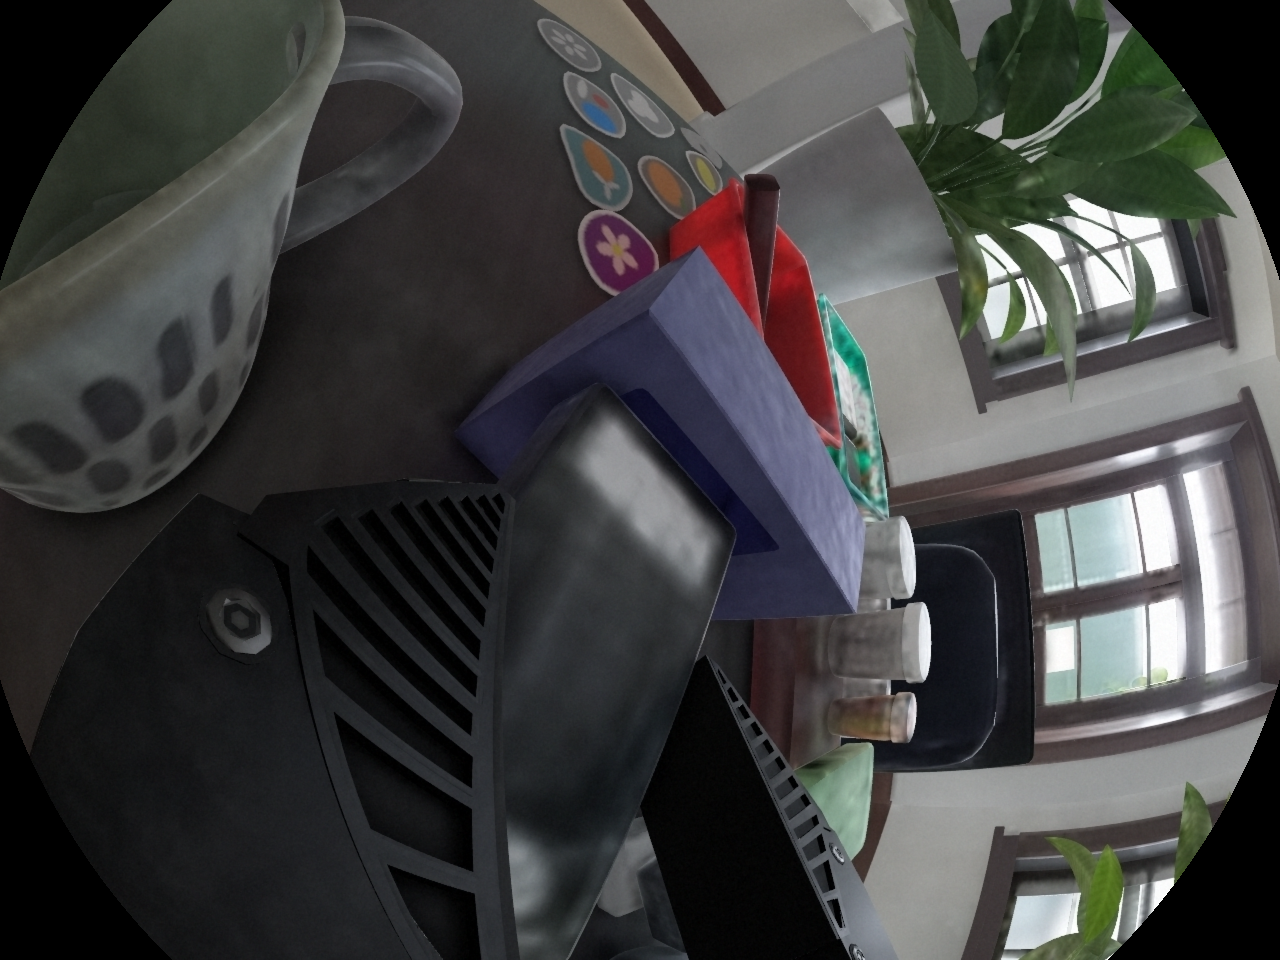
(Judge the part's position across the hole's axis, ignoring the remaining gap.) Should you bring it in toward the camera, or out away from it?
Out away from it
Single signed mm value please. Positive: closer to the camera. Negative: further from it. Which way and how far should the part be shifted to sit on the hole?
-3.6
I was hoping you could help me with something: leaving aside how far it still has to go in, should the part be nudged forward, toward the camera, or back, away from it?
back
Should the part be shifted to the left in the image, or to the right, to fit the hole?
It should be shifted to the right.
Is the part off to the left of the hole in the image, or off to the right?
It's off to the left.
